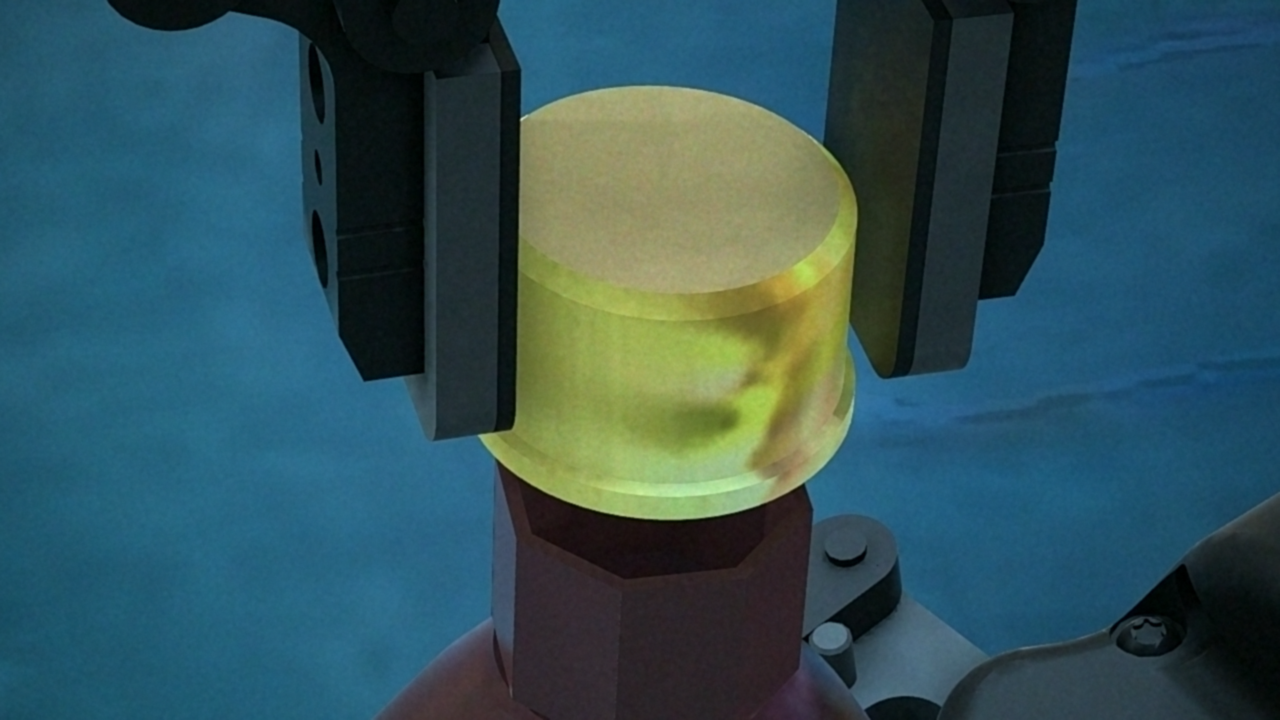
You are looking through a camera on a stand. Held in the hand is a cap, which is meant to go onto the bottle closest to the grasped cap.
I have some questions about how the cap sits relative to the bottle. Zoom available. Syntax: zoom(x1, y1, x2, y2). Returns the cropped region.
zoom(440, 10, 1040, 610)
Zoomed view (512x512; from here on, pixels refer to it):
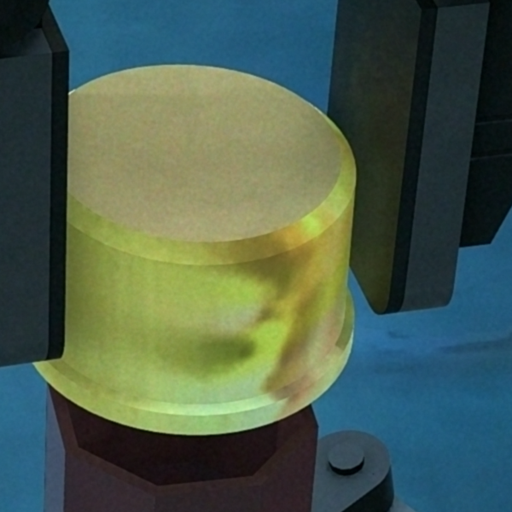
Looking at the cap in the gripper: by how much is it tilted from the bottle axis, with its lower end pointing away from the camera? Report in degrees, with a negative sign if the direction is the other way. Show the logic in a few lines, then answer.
Lower end at (186, 329)
20 mm back along its center line: (197, 171)
If it were straight, that would be at (193, 170)
The difference has a component of 0.5 px nearer to the camera
At about 6.38 px/mm, that's 0.5 / 6.38 = 0.1 mm
Its rear end leans asin(0.1 / 20) = 0° that way
=> 0
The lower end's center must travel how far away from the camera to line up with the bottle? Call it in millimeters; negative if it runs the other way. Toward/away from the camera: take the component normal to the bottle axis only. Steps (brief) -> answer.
Lower end at (186, 329), bottle at (183, 403)
Gap along the axis ≈ 8.5 mm
Pushed straight on, it lands at (183, 392)
Its miss has a component of 10.8 px further from the camera
Scale that way ≈ 6.55 px/mm
Offset = 10.8 / 6.55 = 1.6 mm
=> -1.6
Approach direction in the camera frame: [-0.03, 0.77, 0.64]
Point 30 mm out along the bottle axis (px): (194, 168)
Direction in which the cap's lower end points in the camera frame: [-0.05, 0.76, 0.64]
